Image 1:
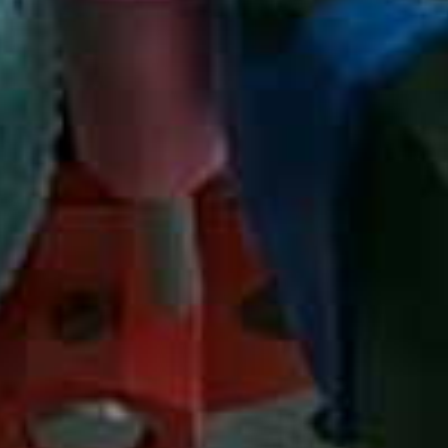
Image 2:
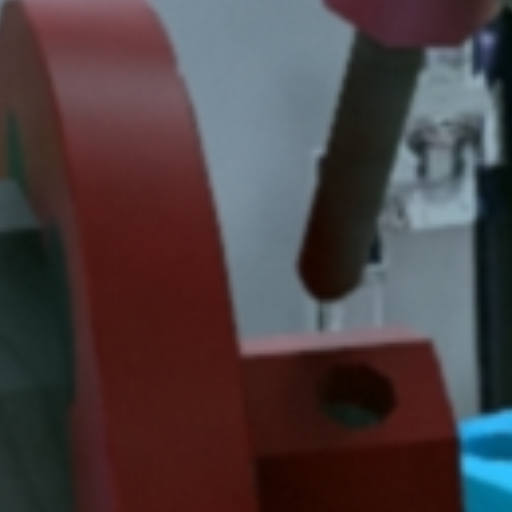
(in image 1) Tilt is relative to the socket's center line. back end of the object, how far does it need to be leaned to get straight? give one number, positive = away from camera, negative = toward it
+5°
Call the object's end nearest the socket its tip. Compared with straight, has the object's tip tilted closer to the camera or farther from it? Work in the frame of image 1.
Farther from the camera.
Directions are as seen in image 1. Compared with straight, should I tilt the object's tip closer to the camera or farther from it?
Closer to the camera.
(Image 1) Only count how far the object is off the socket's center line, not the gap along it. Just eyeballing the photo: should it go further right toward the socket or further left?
It should go further left.
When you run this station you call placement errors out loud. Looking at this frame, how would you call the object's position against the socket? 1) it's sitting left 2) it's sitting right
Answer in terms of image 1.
2
